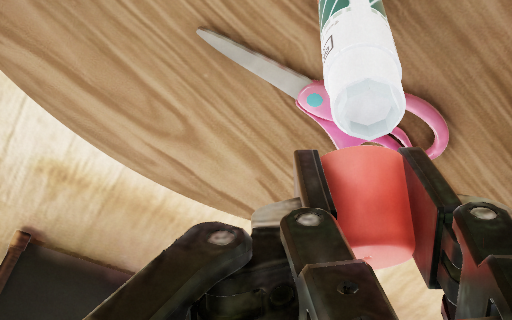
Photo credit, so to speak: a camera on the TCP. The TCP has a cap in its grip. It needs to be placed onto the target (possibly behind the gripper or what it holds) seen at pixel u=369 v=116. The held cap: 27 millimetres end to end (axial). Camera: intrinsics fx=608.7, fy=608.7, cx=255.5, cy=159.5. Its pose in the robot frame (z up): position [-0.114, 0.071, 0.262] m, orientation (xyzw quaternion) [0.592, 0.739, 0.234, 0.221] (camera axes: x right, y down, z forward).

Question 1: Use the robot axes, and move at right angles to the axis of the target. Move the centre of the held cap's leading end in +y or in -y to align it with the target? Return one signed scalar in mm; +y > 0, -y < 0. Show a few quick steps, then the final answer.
Move right ≈ 6.0 mm, along [-0.42, 0.91, 0.00]
Move away from the camera ≈ 0.7 mm, along [0.91, 0.42, 0.00]
y: 6.0 × 0.91 + 0.7 × 0.42 = 5.8 mm
Final answer: +5.8
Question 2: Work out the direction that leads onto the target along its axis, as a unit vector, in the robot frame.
[0.00, 0.00, -1.00]
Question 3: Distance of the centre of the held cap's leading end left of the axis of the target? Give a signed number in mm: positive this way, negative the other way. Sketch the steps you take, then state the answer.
Leading end at [356, 167], target at [369, 116]
Gap along the axis ≈ 25.1 mm
Pushed straight on, it lands at [349, 117]
Its miss has a component of 19.7 px left
Scale that way ≈ 3.26 px/mm
Offset = 19.7 / 3.26 = 6.0 mm
Final answer: +6.0
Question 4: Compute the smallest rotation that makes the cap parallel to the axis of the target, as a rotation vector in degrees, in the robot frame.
[10, -24, 0]
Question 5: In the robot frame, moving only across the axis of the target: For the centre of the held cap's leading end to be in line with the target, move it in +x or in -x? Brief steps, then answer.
Move right ≈ 6.0 mm, along [-0.42, 0.91, 0.00]
Move away from the camera ≈ 0.7 mm, along [0.91, 0.42, 0.00]
x: 6.0 × -0.42 + 0.7 × 0.91 = -1.9 mm
Final answer: -x
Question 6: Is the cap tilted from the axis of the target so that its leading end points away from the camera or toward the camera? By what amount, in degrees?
toward, 26°
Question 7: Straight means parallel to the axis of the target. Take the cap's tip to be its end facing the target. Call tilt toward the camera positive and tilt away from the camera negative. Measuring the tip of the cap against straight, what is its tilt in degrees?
+26°
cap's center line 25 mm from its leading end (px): [367, 253]
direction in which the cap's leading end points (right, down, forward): [-0.04, -0.89, 0.45]
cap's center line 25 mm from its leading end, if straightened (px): [364, 229]
